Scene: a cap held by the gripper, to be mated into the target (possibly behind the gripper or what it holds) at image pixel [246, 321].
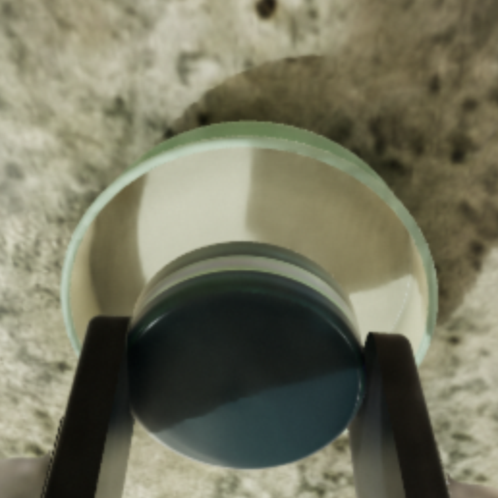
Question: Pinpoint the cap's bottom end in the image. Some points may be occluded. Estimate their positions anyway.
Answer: [244, 339]
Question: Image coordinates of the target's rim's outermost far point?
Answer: [239, 448]
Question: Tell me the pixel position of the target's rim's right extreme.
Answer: [426, 332]
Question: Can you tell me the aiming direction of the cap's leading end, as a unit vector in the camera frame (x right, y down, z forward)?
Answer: [0.04, -0.56, 0.83]
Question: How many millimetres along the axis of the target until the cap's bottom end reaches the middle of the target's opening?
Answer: 10 mm
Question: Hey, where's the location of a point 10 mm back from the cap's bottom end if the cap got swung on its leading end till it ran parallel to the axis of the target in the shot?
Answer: [242, 375]
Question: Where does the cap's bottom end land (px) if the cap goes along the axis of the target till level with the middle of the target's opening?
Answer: [246, 306]
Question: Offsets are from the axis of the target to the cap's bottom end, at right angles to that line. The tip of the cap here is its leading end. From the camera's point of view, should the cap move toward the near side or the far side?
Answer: Toward the far side.
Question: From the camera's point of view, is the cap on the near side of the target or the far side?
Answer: The near side.
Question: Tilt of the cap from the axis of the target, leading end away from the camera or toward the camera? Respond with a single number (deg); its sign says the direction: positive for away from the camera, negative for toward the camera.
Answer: -1
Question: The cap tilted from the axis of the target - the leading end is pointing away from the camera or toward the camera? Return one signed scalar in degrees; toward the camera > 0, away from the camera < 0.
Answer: 1
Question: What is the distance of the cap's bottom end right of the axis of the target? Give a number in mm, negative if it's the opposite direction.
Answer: 0
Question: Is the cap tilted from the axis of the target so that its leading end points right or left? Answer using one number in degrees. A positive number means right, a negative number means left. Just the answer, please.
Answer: 0
